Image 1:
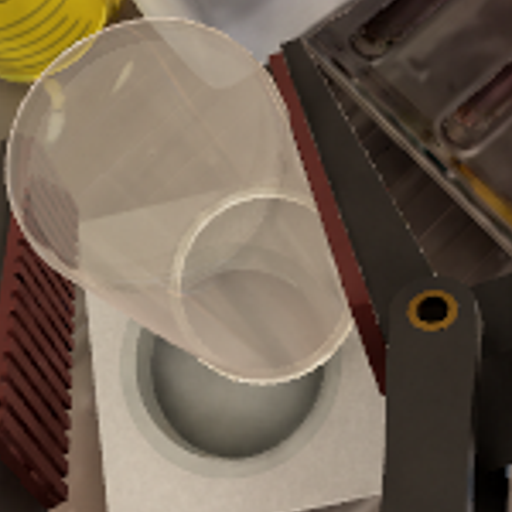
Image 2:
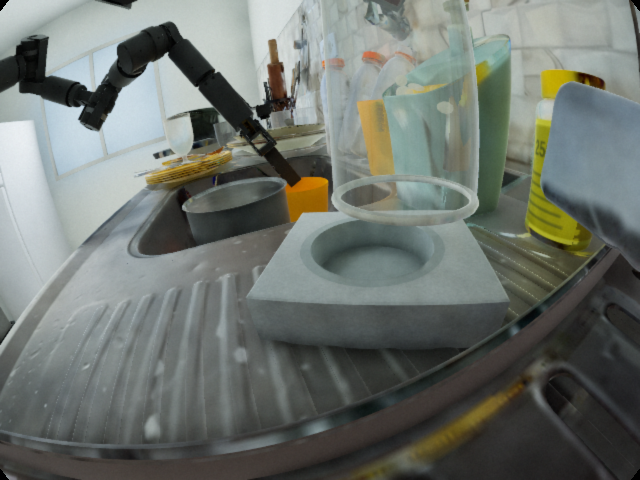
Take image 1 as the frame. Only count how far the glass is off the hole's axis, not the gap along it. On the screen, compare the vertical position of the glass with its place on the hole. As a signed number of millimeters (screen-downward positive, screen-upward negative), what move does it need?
+19 mm
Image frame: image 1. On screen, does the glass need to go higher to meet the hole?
No
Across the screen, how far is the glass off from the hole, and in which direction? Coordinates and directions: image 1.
17 mm to the right
